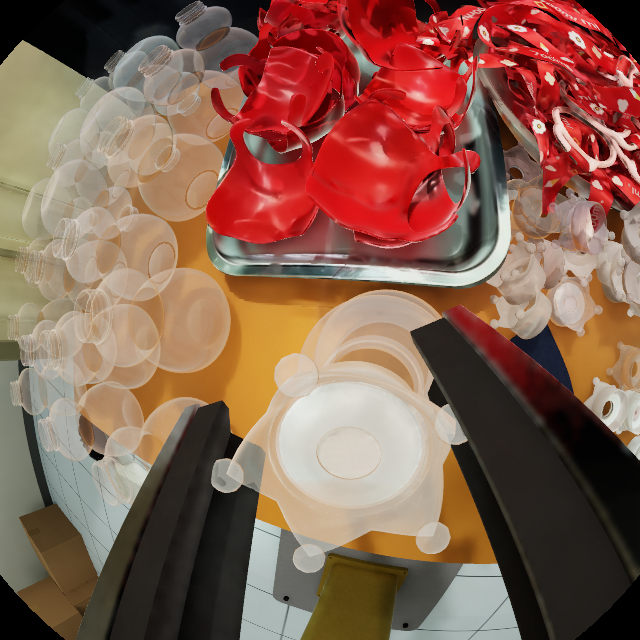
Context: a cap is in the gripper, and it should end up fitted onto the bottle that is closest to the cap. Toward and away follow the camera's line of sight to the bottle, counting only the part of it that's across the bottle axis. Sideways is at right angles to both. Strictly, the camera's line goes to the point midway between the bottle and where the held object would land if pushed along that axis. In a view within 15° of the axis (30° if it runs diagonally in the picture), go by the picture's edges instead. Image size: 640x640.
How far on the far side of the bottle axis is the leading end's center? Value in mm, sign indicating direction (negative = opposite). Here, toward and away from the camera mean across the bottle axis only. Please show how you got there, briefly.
Leading end at (353, 428), bottle at (366, 397)
Gap along the axis ≈ 18.7 mm
Pushed straight on, it lands at (362, 409)
Its miss has a component of 13.1 px away from the camera
Scale that way ≈ 2.83 px/mm
Offset = 13.1 / 2.83 = 4.6 mm
Final answer: 4.6
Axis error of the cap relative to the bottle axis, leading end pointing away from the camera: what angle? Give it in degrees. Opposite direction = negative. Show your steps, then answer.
Leading end at (353, 428)
30 mm back along its center line: (341, 495)
If it were straight, that would be at (323, 481)
The difference has a component of 5.3 px away from the camera
At about 4.4 px/mm, that's 5.3 / 4.4 = 1.2 mm
Its back end leans asin(1.2 / 30) = 2° that way, so its leading end points toward the camera
Final answer: -2
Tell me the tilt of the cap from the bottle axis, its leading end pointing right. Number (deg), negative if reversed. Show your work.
Leading end at (353, 428)
30 mm back along its center line: (341, 495)
If it were straight, that would be at (323, 481)
The difference has a component of 21.9 px right
At about 5.47 px/mm, that's 21.9 / 5.47 = 4.0 mm
Its back end leans asin(4.0 / 30) = 8° that way, so its leading end points left
Final answer: -8
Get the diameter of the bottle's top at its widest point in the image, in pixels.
107 px
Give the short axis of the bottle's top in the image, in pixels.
104 px
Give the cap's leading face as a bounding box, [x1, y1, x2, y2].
[286, 360, 422, 483]
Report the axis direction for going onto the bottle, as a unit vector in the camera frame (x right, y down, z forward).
[0.28, 0.03, 0.96]
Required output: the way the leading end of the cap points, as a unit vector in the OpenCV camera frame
[0.18, -0.06, 0.98]
